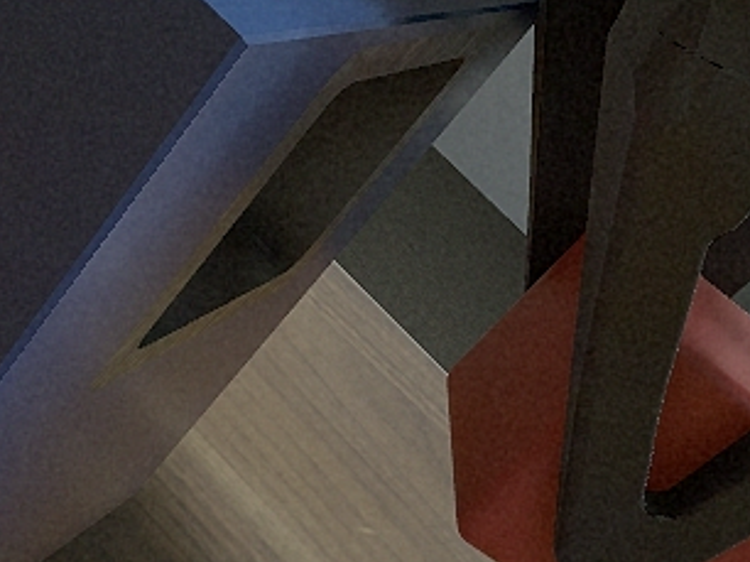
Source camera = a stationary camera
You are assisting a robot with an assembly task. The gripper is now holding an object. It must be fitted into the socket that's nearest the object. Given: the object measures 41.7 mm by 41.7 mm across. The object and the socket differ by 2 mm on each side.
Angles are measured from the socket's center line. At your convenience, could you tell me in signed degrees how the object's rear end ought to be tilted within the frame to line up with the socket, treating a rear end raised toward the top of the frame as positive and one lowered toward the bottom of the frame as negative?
-8°
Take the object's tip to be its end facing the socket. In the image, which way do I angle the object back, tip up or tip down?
Tip up
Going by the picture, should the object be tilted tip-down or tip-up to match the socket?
tip-up
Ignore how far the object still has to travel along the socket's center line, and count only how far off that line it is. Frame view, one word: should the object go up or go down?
down
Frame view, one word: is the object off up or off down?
up
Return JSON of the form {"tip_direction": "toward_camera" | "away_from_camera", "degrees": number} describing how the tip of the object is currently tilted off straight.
{"tip_direction": "toward_camera", "degrees": 24}
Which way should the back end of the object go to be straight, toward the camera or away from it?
Toward the camera, by 24°.
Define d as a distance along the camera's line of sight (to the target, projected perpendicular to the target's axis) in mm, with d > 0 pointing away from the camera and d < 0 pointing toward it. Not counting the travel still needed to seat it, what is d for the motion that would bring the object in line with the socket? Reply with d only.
-19.5
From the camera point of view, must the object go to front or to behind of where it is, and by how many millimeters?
To front, 19.5 mm
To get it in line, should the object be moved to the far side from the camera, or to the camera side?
To the camera side, 19.5 mm.
